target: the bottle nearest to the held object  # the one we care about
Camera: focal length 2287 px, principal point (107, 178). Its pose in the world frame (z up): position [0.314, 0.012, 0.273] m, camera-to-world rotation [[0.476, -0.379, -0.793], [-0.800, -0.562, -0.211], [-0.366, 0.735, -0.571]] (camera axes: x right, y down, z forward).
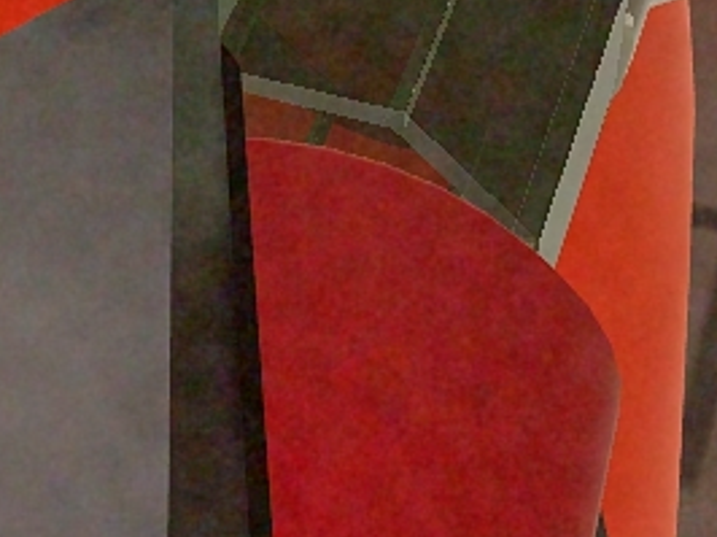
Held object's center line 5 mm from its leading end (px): (292, 393)
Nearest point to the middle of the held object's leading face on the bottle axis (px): (279, 301)

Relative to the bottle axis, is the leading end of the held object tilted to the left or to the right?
Left

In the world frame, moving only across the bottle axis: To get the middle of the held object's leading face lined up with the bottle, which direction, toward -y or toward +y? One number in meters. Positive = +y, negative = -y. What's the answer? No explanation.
0.002

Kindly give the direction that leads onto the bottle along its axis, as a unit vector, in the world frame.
[0.00, 0.00, -1.00]
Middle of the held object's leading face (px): (317, 313)
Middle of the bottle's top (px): (304, 241)
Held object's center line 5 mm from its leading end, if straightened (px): (285, 390)
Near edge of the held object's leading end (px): (389, 143)

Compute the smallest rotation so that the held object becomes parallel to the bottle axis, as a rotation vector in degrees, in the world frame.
[-4, -1, 0]
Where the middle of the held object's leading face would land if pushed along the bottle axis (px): (341, 252)

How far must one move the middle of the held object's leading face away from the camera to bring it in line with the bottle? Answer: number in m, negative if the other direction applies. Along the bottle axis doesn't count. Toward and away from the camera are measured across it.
0.000

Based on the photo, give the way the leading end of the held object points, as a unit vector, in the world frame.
[-0.02, 0.08, -1.00]
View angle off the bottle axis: 54.6 degrees
